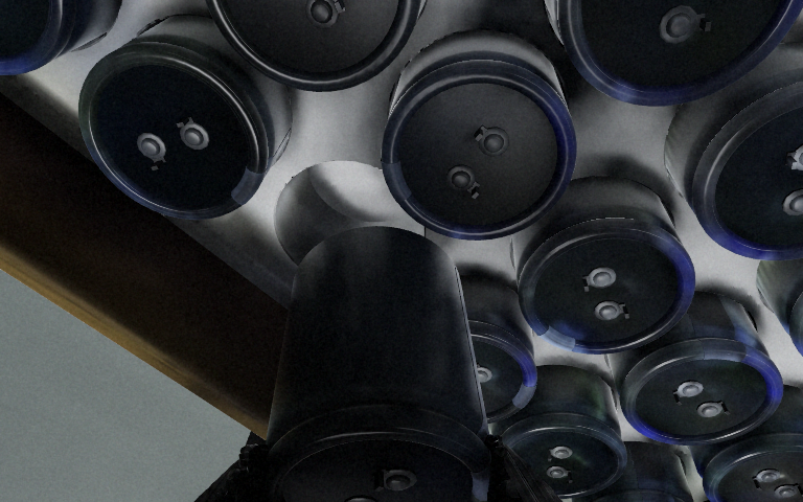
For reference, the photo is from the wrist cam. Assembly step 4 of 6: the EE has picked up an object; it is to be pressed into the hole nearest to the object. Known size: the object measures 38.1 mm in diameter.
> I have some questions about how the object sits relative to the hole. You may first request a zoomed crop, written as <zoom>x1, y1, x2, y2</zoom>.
<zoom>120, 2, 620, 502</zoom>
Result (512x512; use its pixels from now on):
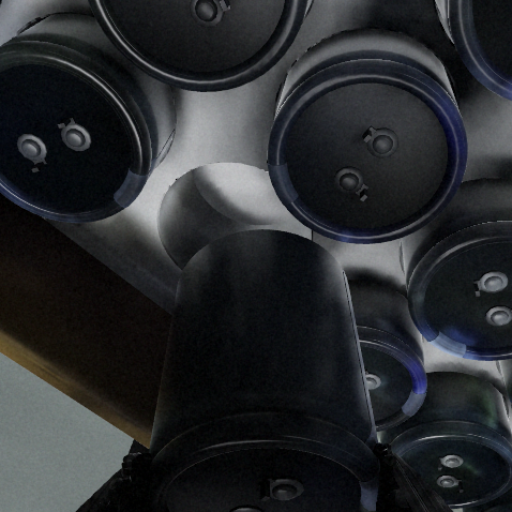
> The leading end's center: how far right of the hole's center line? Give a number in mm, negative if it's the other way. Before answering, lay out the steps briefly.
Leading end at (263, 295), hole at (234, 233)
Gap along the axis ≈ 21.5 mm
Pushed straight in, it lands at (275, 241)
Its miss has a component of 41.6 px right
Scale that way ≈ 3.93 px/mm
Offset = 41.6 / 3.93 = 10.6 mm
=> 10.6
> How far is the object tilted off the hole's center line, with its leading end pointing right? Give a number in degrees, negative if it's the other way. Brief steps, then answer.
Leading end at (263, 295)
30 mm back along its center line: (264, 404)
If it were straight, that would be at (240, 401)
The difference has a component of 23.8 px right
At about 5.45 px/mm, that's 23.8 / 5.45 = 4.4 mm
Its rear end leans asin(4.4 / 30) = 8° that way, so its leading end points left
=> -8
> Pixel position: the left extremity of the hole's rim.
(158, 212)
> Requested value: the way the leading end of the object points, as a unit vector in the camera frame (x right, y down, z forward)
[-0.04, -0.61, 0.79]
